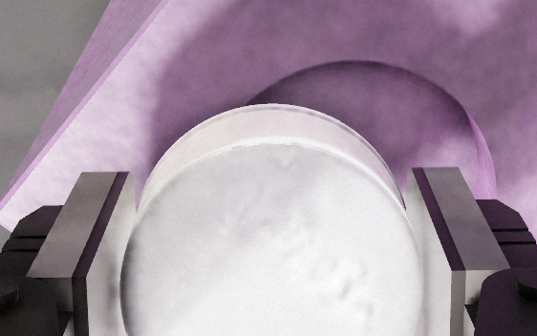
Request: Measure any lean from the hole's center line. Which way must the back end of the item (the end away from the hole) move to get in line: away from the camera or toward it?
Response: Away from the camera

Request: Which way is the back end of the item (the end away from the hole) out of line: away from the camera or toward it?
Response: Toward it

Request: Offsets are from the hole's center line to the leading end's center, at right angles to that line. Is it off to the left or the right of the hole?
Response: left

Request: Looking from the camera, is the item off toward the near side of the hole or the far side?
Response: Far side

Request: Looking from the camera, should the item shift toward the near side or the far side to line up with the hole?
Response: Near side

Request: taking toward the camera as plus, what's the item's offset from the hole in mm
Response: -1.2 mm
